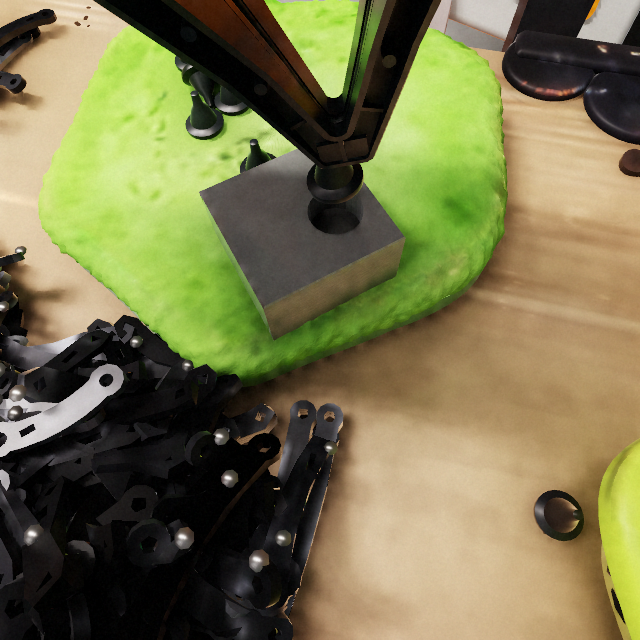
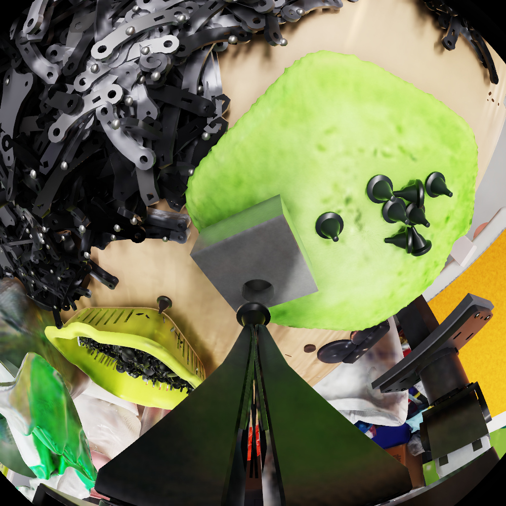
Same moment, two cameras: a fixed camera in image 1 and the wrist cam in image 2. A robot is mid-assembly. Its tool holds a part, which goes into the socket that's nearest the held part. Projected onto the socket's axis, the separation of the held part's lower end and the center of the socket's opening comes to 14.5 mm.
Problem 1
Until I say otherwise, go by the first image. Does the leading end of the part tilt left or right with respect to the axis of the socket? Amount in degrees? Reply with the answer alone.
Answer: 9.4 deg right
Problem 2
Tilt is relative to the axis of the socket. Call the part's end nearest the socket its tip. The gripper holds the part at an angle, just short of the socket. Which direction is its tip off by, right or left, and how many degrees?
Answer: Right, 9.4 degrees
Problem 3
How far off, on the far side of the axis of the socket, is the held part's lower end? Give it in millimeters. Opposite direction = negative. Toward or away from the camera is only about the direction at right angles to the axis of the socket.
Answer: -1.5
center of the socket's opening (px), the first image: [335, 210]
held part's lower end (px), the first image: [336, 183]
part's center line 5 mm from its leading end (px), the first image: [333, 171]
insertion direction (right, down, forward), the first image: [0.03, 0.40, 0.92]
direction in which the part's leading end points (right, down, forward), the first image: [0.19, 0.40, 0.90]
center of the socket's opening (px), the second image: [257, 292]
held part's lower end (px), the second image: [253, 313]
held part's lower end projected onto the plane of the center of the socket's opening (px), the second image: [254, 292]
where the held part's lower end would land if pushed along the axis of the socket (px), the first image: [335, 214]
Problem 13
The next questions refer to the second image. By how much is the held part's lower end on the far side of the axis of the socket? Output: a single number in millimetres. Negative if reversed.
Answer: 0.1
